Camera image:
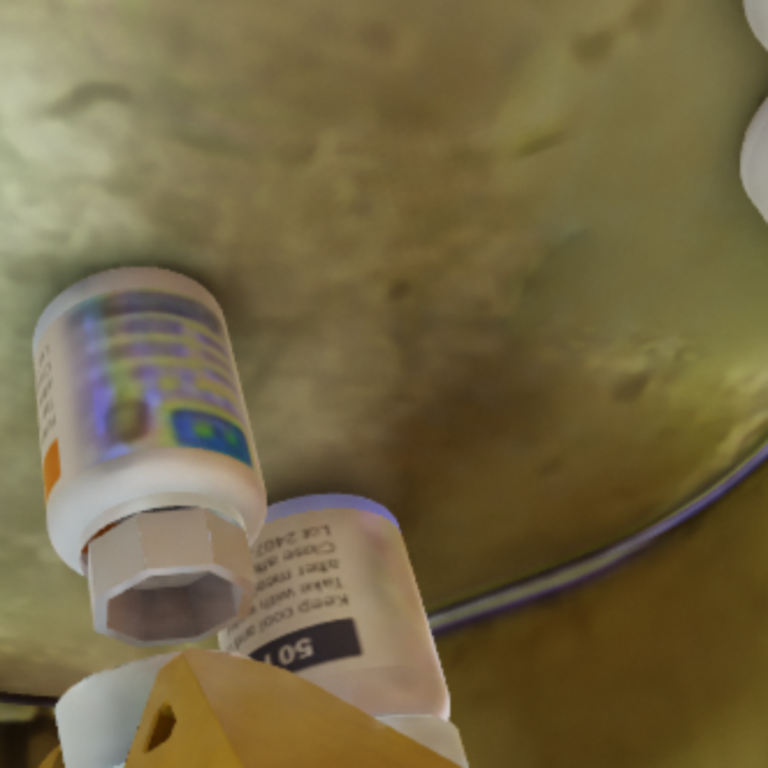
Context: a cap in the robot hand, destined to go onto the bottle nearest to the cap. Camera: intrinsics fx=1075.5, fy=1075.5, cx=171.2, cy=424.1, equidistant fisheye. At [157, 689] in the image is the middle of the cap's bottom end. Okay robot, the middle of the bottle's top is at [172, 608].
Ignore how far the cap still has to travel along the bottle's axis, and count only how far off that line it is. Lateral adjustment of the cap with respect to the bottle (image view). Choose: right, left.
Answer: Right
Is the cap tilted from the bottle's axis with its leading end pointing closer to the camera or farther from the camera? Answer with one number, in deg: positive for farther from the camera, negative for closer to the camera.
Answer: -6
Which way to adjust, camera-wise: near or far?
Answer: Near.
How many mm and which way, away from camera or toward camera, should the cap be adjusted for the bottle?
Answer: 9.5 mm toward the camera.
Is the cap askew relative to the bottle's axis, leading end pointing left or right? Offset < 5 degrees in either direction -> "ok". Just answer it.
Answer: ok
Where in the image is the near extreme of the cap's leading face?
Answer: [151, 654]
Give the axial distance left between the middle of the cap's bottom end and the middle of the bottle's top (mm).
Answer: 5.1 mm
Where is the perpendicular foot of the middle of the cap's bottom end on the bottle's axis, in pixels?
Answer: [179, 649]
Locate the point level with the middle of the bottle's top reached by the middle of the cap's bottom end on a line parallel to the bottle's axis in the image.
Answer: [151, 650]
